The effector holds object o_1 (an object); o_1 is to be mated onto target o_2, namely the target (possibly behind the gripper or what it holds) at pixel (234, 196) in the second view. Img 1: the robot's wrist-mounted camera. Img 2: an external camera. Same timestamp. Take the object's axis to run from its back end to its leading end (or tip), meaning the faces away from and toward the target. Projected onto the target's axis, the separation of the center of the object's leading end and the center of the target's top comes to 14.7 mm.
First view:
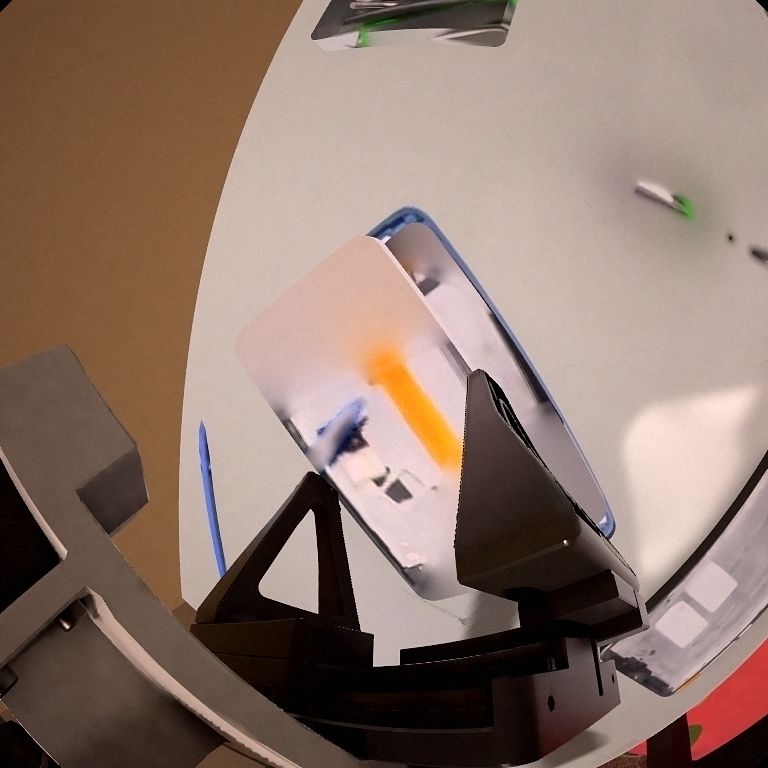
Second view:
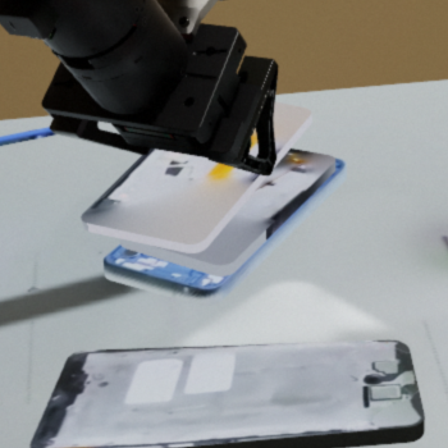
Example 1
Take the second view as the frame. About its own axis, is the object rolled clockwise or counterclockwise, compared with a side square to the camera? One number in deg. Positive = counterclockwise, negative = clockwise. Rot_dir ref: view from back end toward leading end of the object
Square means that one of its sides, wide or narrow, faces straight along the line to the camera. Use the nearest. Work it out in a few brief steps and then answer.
Across its leading end, its midline runs from (148, 159) to (265, 178)
Square to the camera, that would run from (138, 181) to (272, 156)
So it's rolled about 35° clockwise
Answer: -35

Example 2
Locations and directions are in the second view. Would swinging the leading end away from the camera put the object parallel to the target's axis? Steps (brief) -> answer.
Leading end at (205, 168)
10 mm back along its center line: (203, 154)
If it were straight, that would be at (204, 153)
The difference has a component of 0.8 px towards the camera
At about 0.73 px/mm, that's 0.8 / 0.73 = 1.1 mm
Its back end leans asin(1.1 / 10) = 6° that way, so its leading end points away from the camera
Answer: No

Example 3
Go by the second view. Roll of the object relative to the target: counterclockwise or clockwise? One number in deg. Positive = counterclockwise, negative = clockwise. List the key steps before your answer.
Across its leading end, its midline runs from (148, 159) to (265, 178)
Matched to the target, that would run from (148, 158) to (265, 179)
So it's rolled about 1° counterclockwise
Answer: 1

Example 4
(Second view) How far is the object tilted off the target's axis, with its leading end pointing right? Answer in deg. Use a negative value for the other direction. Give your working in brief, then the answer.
Leading end at (205, 168)
10 mm back along its center line: (203, 154)
If it were straight, that would be at (204, 153)
The difference has a component of 1.8 px left
At about 1.71 px/mm, that's 1.8 / 1.71 = 1.1 mm
Its back end leans asin(1.1 / 10) = 6° that way, so its leading end points right
Answer: 6

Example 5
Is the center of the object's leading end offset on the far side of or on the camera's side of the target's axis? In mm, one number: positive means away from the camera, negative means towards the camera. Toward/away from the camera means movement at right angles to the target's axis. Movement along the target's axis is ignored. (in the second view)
8.3

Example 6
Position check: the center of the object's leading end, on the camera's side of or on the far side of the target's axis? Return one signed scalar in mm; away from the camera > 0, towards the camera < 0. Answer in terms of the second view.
8.3
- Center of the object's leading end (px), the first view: (404, 442)
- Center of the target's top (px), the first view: (450, 409)
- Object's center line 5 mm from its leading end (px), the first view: (399, 448)
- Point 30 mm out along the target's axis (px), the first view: (427, 429)
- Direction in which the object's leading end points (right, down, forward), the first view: [0.36, -0.29, 0.89]
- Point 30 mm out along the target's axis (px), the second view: (232, 149)
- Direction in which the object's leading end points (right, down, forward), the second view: [0.13, 0.90, 0.42]
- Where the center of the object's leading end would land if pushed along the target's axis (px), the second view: (206, 191)
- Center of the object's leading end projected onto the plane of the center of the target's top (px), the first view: (416, 432)

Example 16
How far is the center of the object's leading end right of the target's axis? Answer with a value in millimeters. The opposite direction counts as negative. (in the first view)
-14.1

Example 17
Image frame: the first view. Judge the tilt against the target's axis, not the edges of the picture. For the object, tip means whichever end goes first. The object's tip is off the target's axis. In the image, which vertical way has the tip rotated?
Up
